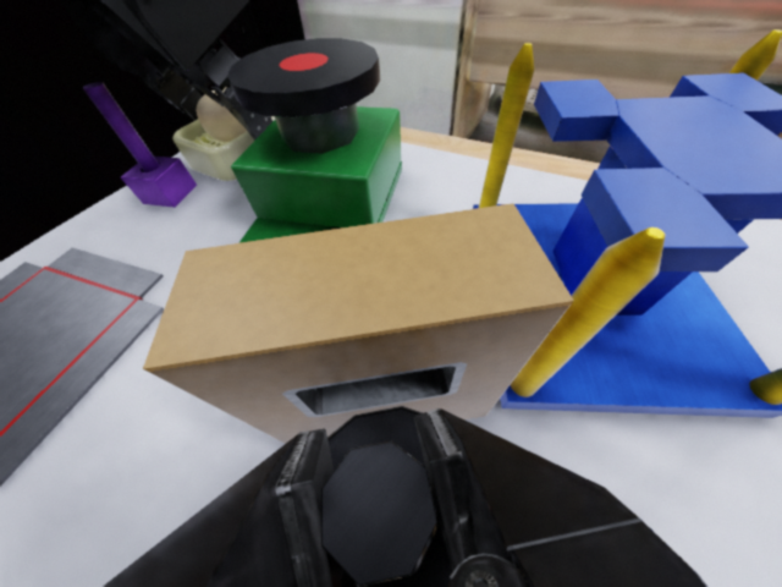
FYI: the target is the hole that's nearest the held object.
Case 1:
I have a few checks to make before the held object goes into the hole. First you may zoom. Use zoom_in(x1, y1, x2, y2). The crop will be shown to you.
zoom_in(160, 197, 550, 587)
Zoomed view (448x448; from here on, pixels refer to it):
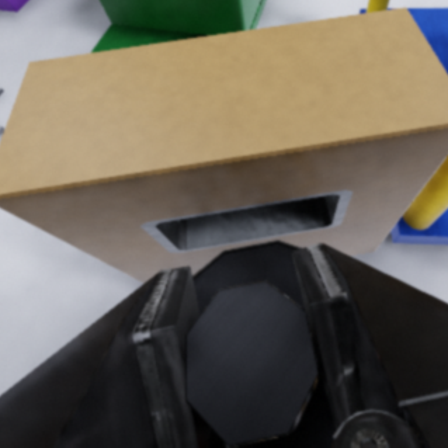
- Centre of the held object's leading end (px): (256, 260)
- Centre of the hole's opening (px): (252, 225)
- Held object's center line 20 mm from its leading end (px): (266, 336)
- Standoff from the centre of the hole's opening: 11 mm
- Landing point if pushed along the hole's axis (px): (252, 225)
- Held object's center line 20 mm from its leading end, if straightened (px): (265, 337)
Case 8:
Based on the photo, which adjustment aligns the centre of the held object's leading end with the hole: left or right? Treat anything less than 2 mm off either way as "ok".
ok
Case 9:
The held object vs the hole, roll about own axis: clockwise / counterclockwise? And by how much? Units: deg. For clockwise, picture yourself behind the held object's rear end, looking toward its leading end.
0.9° counterclockwise
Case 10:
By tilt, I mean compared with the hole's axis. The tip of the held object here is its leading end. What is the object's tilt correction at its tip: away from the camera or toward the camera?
The tip needs 6.0° toward the camera.
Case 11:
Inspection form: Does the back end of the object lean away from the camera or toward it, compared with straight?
The back end leans 6.0° toward the camera.
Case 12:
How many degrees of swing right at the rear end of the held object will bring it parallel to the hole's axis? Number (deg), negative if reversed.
-0.7
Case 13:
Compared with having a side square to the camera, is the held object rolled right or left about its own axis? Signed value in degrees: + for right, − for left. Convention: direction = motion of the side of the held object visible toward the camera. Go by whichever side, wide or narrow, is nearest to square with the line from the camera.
-3.8
